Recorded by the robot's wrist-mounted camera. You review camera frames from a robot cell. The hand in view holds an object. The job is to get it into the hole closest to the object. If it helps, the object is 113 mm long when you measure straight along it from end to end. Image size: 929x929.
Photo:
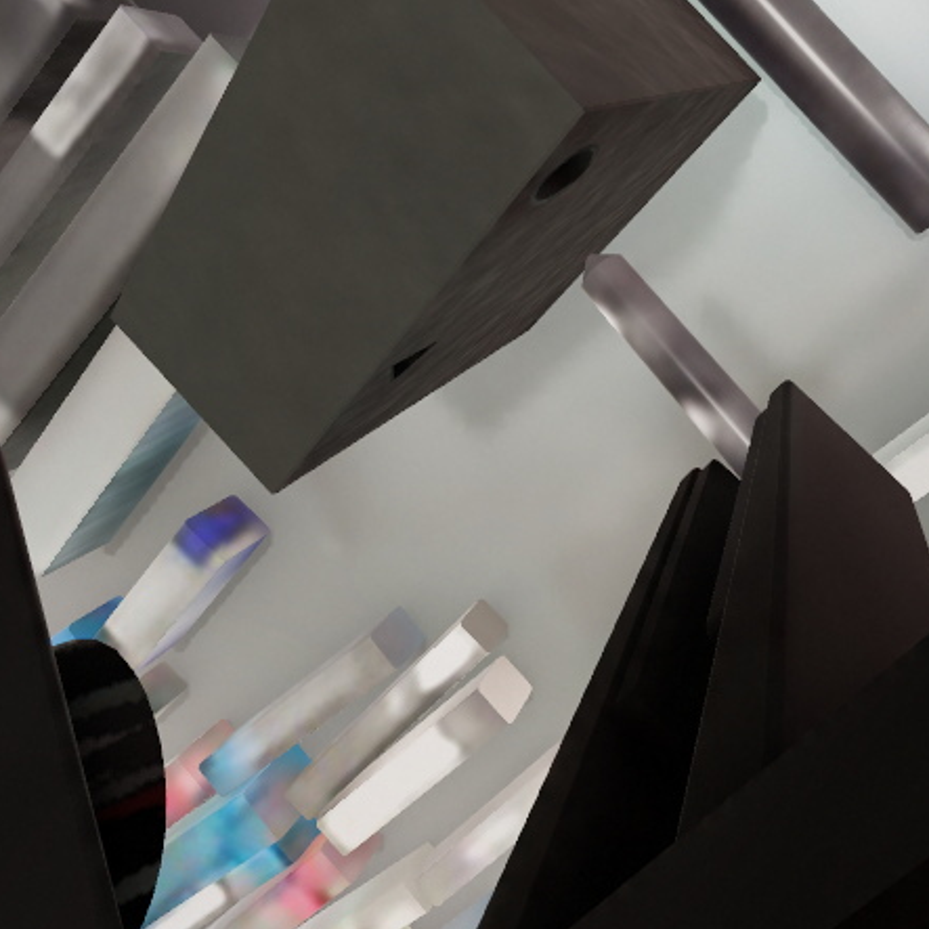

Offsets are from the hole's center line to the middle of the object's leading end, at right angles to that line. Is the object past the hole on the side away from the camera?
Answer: Yes

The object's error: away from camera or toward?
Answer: Away from the camera.

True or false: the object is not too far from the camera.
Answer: False

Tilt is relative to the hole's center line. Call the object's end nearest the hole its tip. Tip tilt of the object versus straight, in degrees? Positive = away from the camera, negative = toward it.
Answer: +13°

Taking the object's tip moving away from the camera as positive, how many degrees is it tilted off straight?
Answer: 13°

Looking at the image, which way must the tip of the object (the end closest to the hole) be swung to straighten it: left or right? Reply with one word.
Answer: left

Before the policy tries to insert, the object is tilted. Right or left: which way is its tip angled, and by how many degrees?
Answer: Right, 2 degrees

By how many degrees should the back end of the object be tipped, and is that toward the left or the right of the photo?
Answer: 2°, toward the right.

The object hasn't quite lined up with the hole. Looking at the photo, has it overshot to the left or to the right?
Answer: It has overshot to the left.

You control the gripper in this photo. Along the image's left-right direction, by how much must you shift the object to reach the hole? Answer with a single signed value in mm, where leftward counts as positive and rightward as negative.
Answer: -5.8 mm
